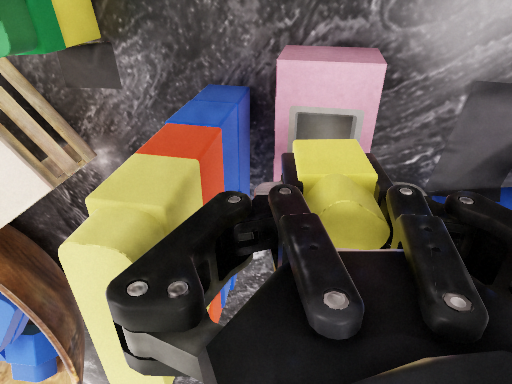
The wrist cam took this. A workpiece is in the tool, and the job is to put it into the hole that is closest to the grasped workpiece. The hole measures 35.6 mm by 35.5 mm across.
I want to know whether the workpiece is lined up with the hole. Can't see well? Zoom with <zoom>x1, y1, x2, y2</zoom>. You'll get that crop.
<zoom>200, 40, 420, 260</zoom>
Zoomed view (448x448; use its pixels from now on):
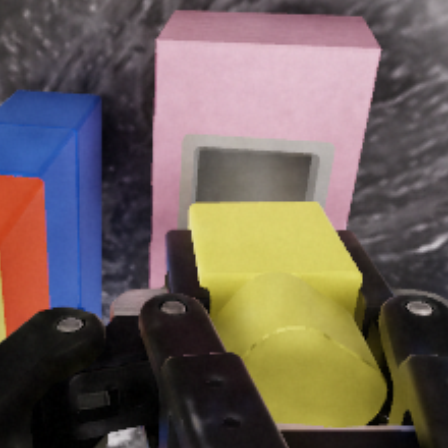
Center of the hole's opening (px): [250, 207]
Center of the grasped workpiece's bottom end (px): [250, 260]
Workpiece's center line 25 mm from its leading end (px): [265, 310]
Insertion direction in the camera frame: [0.19, -0.53, 0.83]
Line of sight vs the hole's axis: 24°
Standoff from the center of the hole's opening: 37.3 mm
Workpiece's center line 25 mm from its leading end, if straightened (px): [247, 313]
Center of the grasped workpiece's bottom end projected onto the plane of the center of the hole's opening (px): [253, 201]

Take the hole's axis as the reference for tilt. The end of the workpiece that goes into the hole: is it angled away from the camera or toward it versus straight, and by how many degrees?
Away from the camera, 2°

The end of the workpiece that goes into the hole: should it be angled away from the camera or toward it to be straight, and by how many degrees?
Toward the camera, 2°

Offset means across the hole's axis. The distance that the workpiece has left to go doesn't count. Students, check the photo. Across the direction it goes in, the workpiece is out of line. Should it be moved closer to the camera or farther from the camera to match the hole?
Farther

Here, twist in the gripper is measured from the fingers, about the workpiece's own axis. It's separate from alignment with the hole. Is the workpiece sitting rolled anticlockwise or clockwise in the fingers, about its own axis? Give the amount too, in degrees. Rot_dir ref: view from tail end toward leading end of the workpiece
1° anticlockwise

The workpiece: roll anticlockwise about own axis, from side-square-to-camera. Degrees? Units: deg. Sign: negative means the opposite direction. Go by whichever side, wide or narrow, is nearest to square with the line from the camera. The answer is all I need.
-19
